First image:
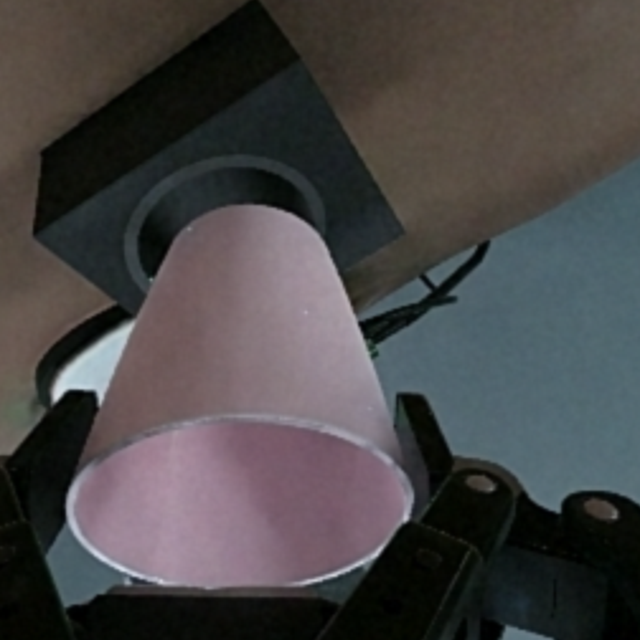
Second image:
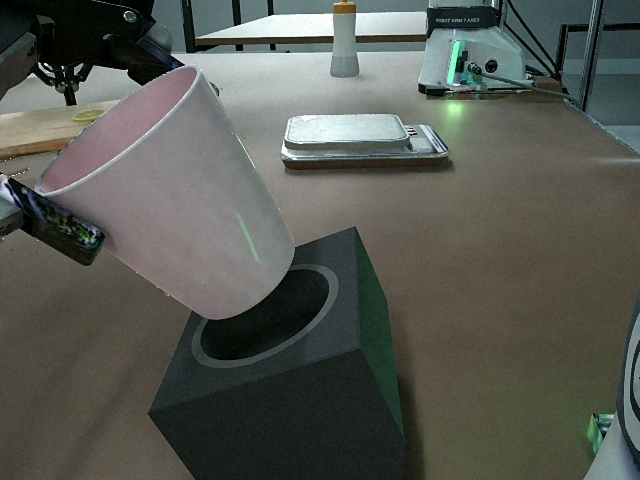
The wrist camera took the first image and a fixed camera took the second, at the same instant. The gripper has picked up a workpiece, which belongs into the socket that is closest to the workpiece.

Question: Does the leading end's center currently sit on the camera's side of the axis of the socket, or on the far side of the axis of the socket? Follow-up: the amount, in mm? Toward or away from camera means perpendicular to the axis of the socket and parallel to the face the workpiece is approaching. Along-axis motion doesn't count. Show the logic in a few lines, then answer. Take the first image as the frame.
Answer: The first image: leading end at [249, 266], socket at [229, 242]
The second image: leading end at [246, 274], socket at [264, 311]
Let g be the gap along the axis, d the offset away from the first image's camera, and s the offset to the right in the first image
s ≈ 4.4 mm
In the first image it looks 9.5 mm out along the axis: 0.65 g + 0.76 d - 0.01 s = 9.5
In the second image it looks 18.6 mm out along the axis: 0.89 g - 0.31 d + 0.34 s = 18.6
Solving: g = 18.2 mm, d = -3.0 mm
Answer: Camera's side, 3.0 mm

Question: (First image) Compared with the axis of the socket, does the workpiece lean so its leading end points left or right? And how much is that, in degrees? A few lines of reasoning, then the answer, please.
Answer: Leading end at [249, 266]
50 mm back along its center line: [246, 390]
If it were straight, that would be at [287, 386]
The difference has a component of 40.6 px left
At about 3.75 px/mm, that's 40.6 / 3.75 = 10.8 mm
Its rear end leans asin(10.8 / 50) = 12° that way, so its leading end points right
Answer: Right, 12 deg

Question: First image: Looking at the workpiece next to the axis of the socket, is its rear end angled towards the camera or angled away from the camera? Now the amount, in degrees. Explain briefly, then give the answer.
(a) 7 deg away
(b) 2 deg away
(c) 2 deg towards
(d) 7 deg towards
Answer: If it were straight, the workpiece would be seen about 43° from end-on
It's seen about 41° from end-on
Its rear end leans 43 - 41 = 2° towards the camera, so its leading end points away from the camera
Answer: c
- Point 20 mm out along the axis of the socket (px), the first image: [239, 279]
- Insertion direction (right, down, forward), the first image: [-0.27, -0.58, 0.77]
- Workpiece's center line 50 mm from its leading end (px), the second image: [175, 193]
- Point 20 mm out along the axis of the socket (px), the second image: [245, 275]
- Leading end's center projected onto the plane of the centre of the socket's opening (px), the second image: [263, 305]
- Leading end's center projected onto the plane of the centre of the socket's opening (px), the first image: [239, 233]
